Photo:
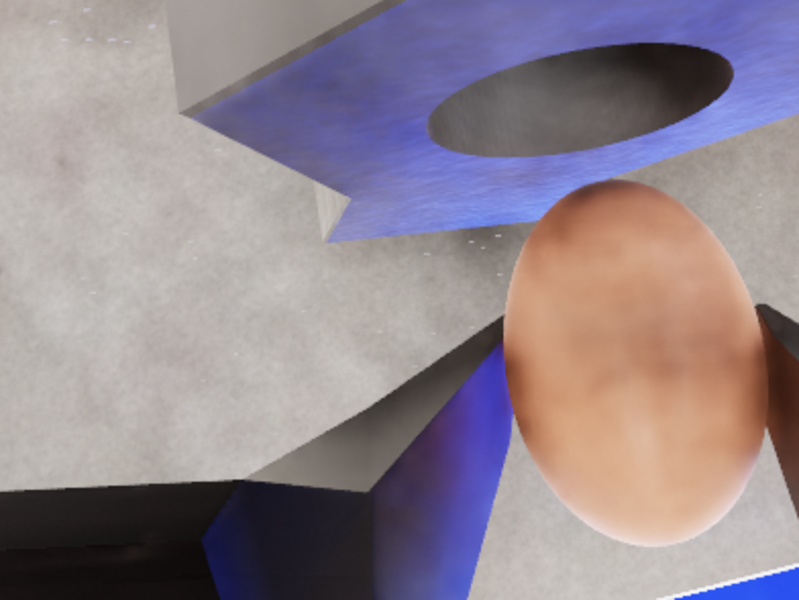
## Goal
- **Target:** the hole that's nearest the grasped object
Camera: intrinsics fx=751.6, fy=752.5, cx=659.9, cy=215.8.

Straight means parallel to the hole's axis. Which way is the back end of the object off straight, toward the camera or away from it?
Away from the camera, by 11°.
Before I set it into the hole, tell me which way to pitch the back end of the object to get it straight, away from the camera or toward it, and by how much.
Toward the camera by 11°
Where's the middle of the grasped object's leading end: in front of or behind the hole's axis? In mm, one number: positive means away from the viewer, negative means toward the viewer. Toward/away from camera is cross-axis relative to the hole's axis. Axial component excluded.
+7.3
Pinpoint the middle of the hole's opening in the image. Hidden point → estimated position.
(584, 109)
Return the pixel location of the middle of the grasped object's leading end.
(597, 181)
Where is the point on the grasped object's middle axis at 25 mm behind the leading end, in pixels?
(628, 326)
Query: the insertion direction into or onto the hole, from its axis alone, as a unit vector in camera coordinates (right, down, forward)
[-0.21, -0.96, 0.16]
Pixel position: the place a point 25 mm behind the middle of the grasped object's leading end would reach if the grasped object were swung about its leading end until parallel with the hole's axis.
(628, 329)
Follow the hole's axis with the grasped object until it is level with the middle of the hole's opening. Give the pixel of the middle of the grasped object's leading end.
(585, 123)
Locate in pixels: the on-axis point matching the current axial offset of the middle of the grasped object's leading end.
(597, 171)
